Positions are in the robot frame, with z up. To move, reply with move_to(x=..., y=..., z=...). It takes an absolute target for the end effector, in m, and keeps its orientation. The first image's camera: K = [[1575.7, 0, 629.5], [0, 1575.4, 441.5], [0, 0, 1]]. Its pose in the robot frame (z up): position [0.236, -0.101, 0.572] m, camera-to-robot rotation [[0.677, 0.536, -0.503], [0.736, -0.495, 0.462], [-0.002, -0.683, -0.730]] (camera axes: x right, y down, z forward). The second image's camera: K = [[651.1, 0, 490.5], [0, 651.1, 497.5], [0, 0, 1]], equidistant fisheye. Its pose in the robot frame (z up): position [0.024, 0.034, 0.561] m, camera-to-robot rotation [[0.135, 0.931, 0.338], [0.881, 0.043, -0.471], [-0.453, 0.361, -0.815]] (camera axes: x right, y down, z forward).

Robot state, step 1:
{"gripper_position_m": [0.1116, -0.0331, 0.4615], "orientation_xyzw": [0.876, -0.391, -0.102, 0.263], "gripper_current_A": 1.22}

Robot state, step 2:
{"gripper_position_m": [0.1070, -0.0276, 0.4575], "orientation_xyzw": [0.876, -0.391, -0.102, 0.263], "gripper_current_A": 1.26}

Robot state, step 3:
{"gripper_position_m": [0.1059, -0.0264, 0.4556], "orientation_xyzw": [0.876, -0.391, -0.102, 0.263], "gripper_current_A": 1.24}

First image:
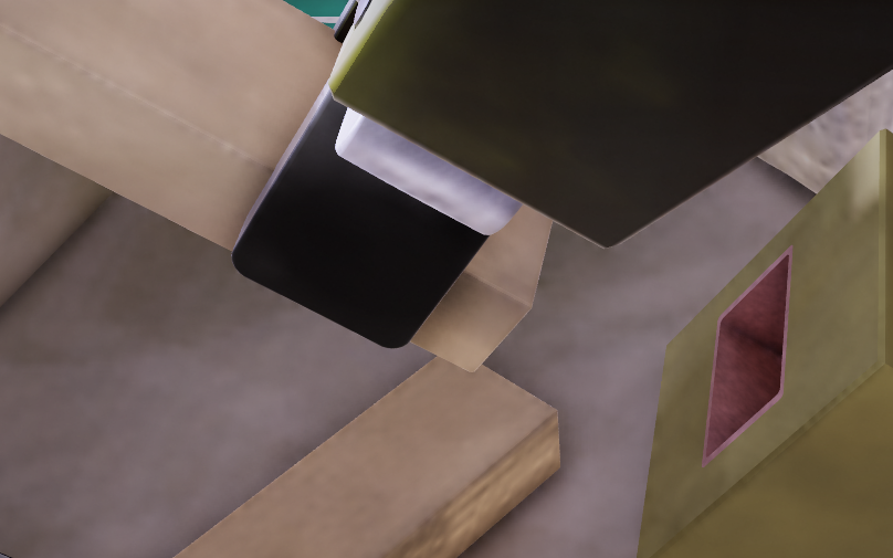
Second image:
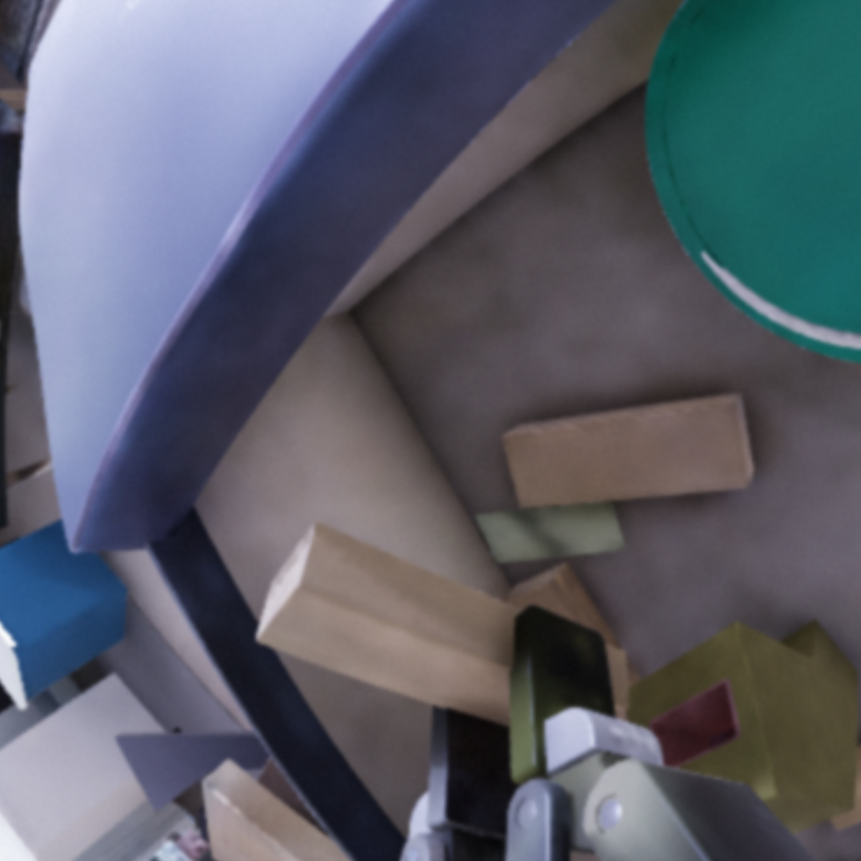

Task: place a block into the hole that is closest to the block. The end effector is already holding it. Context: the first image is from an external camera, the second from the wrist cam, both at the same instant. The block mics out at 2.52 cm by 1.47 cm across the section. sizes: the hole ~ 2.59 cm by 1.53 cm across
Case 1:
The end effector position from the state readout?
[0.1059, -0.0264, 0.4556]
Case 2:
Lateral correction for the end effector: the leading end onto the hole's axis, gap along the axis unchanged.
move_to(x=0.1042, y=-0.0223, z=0.4577)
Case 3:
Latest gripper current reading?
1.24 A
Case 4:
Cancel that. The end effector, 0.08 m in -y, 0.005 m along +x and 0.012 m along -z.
move_to(x=0.1109, y=-0.1064, z=0.4436)
